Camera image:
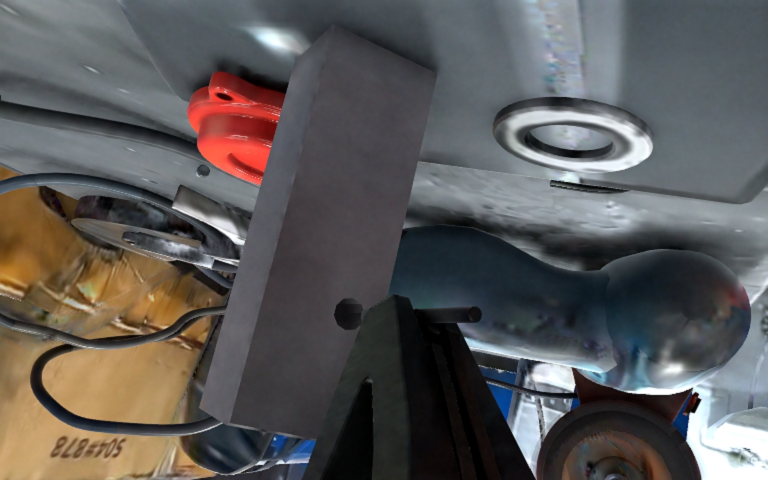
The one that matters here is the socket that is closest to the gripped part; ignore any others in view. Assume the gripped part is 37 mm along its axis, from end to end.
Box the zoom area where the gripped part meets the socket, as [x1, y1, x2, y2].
[260, 210, 460, 410]
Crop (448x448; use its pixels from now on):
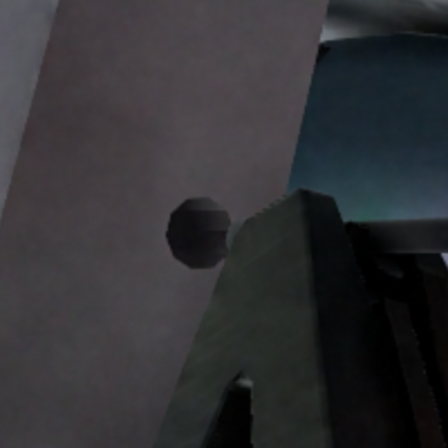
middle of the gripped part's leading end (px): [244, 240]
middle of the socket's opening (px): [200, 233]
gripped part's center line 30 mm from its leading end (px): [428, 235]
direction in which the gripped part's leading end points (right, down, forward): [-0.46, 0.11, 0.88]
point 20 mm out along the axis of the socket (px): [291, 234]
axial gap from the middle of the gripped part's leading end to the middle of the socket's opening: 18.5 mm
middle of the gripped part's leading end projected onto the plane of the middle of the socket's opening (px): [164, 237]
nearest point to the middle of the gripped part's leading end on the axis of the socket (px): [283, 234]
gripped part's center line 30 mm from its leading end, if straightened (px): [427, 244]

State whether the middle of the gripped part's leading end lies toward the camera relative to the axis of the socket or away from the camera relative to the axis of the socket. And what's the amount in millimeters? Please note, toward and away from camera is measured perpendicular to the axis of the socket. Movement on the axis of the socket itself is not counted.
toward, 3.9 mm

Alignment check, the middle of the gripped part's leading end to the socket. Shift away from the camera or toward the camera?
away

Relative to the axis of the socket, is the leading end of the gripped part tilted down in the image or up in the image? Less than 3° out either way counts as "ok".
ok

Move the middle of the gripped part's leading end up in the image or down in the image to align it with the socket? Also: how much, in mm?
up, 0.5 mm
